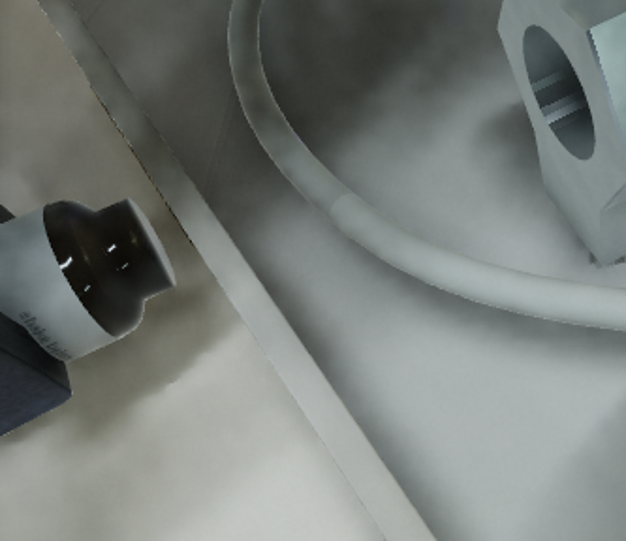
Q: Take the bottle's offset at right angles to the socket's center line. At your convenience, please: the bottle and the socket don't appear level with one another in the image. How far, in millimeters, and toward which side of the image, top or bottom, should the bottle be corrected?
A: Toward the bottom, 6.1 mm
